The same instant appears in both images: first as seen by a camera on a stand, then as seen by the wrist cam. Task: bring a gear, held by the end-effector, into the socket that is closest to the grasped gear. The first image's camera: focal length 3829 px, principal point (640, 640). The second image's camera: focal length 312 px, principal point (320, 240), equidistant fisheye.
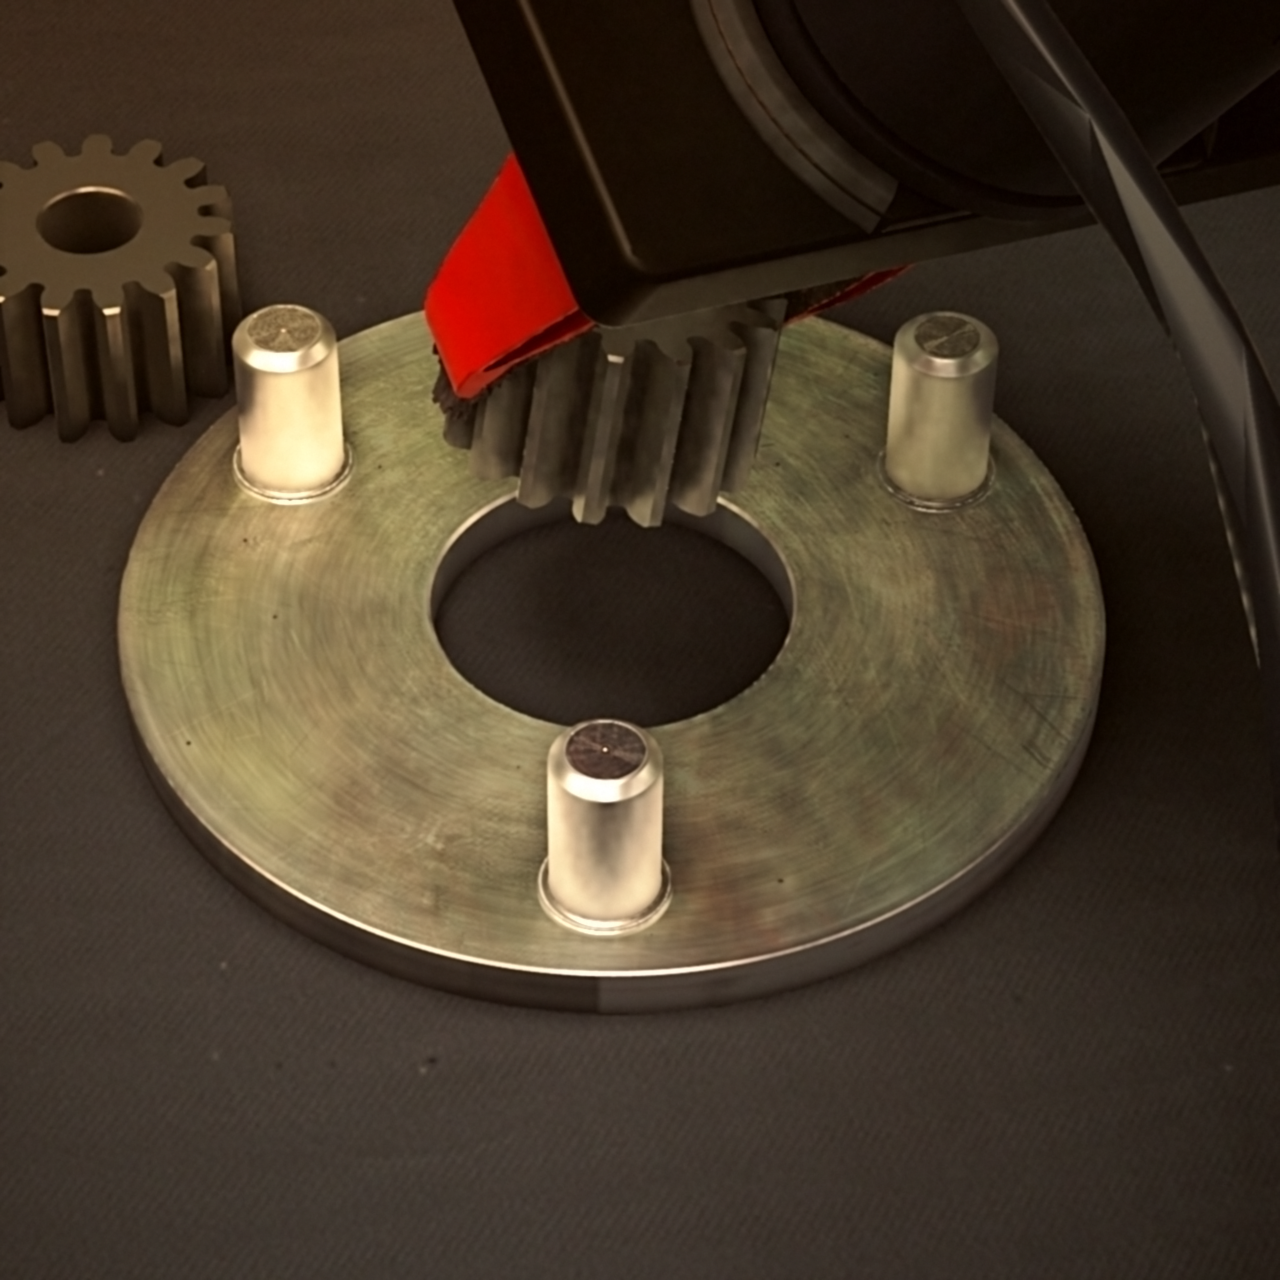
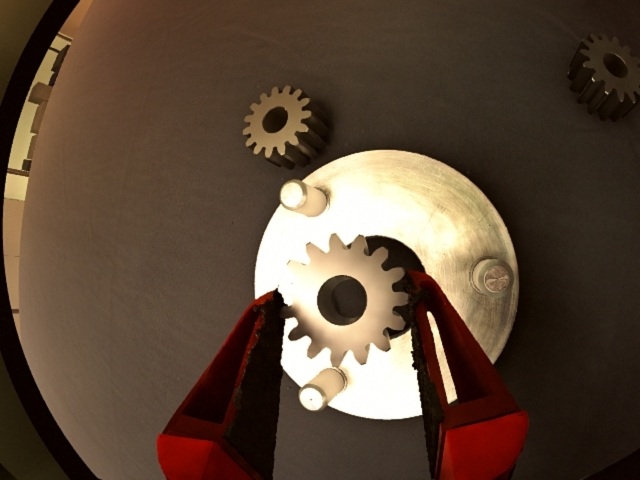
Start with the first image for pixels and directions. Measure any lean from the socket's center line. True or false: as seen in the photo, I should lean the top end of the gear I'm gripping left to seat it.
True

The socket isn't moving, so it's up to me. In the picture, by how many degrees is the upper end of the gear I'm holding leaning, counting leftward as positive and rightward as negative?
-8°

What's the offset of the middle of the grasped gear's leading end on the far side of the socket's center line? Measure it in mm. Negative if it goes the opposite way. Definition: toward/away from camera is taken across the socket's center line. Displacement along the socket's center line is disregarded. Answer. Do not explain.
-2.0

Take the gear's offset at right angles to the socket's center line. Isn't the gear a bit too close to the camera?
Yes

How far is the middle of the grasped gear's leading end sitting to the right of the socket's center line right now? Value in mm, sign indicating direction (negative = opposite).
-2.0

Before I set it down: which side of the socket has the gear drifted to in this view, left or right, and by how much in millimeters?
Left, 2.0 millimeters

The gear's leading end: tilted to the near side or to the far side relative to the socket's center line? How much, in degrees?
10° to the near side
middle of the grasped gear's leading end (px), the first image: (598, 440)
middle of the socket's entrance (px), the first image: (612, 597)
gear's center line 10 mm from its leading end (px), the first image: (609, 376)
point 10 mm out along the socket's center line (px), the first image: (612, 545)
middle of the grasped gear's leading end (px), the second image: (350, 298)
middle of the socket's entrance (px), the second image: (374, 289)
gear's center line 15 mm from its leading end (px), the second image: (345, 299)
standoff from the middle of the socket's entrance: 31.1 mm
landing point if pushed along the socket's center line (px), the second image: (369, 291)
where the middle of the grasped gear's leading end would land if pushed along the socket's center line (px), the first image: (597, 607)
